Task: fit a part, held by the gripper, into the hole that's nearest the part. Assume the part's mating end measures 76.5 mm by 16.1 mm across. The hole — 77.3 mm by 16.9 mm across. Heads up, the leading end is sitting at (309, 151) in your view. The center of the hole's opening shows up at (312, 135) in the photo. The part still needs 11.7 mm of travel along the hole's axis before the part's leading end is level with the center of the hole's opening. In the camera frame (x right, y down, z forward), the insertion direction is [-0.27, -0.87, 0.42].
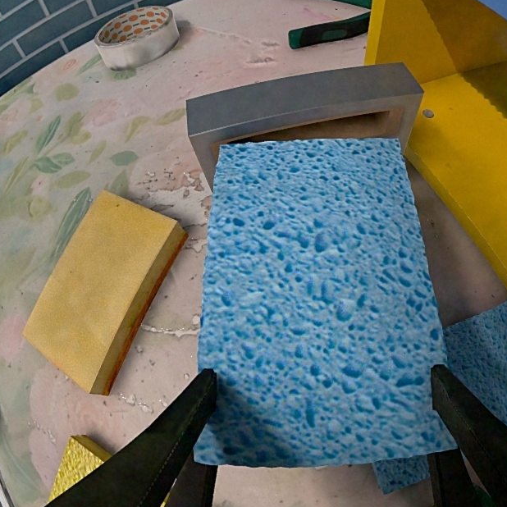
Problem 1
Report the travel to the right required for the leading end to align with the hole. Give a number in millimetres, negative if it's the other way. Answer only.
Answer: 3.5
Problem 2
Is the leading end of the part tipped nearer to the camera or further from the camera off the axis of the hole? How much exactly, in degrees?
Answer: further, 7°
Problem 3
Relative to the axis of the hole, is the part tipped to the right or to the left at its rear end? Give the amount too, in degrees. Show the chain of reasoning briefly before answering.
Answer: Leading end at (309, 151)
50 mm back along its center line: (315, 254)
If it were straight, that would be at (346, 254)
The difference has a component of 28.0 px to the left
At about 2.78 px/mm, that's 28.0 / 2.78 = 10.1 mm
Its rear end leans asin(10.1 / 50) = 12° that way, so its leading end points to the right
So: left, 12°
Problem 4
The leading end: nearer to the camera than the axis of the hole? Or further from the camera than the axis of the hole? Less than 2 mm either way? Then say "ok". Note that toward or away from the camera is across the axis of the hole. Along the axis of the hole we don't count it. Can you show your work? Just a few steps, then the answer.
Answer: Leading end at (309, 151), hole at (312, 135)
Gap along the axis ≈ 11.7 mm
Pushed straight in, it lands at (302, 132)
Its miss has a component of 6.4 px nearer to the camera
Scale that way ≈ 1.41 px/mm
Offset = 6.4 / 1.41 = 4.5 mm
So: nearer
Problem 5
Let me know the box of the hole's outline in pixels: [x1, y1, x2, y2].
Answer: [226, 110, 390, 165]
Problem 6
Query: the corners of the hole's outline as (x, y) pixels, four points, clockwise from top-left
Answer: (226, 141), (390, 110), (384, 133), (233, 165)
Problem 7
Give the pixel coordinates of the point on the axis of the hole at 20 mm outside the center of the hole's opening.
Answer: (324, 168)
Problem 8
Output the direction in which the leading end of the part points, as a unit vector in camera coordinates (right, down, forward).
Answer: [-0.04, -0.87, 0.50]
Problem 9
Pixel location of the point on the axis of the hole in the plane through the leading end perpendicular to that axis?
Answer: (319, 154)
